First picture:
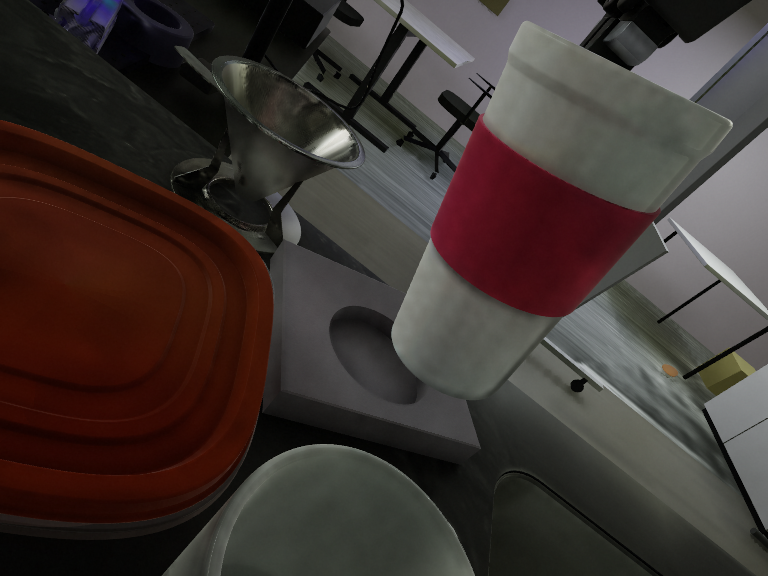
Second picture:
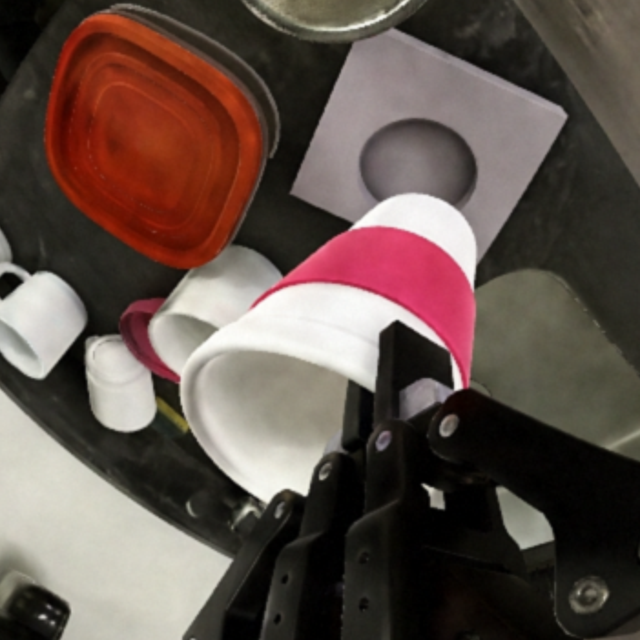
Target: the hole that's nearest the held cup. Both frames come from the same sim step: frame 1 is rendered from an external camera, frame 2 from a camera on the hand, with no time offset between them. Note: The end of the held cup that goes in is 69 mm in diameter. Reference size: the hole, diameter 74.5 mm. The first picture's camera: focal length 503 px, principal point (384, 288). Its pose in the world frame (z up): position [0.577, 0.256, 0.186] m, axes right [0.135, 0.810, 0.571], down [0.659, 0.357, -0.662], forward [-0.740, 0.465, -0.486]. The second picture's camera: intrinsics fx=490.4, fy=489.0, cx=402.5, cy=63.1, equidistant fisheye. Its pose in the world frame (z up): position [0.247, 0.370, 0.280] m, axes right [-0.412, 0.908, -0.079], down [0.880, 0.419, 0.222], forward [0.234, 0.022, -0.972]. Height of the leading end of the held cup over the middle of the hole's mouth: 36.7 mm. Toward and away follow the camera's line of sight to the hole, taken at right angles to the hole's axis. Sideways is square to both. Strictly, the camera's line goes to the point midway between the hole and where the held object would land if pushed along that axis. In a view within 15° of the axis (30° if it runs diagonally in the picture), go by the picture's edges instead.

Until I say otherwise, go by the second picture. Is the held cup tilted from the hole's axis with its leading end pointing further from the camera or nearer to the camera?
Further

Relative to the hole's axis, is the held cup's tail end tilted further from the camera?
No

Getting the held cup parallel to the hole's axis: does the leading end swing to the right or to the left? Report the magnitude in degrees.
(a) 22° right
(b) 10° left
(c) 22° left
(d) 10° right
b

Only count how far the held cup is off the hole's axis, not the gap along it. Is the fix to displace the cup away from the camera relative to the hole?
No

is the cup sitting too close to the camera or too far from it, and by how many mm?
too far from the camera, 28.5 mm

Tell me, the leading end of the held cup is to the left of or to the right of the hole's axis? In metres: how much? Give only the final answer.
Right, 0.0053 m

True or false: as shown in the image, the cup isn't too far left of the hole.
True
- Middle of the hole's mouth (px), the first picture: (381, 352)
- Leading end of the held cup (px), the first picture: (446, 354)
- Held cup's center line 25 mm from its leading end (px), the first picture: (466, 321)
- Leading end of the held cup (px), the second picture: (417, 247)
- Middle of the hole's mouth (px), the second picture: (416, 175)
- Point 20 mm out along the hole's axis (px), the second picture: (414, 190)
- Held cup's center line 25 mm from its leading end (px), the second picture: (407, 266)
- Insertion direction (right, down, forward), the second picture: [0.08, -0.22, 0.97]
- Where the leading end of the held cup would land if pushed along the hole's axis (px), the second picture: (420, 215)
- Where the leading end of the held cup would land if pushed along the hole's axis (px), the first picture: (407, 391)
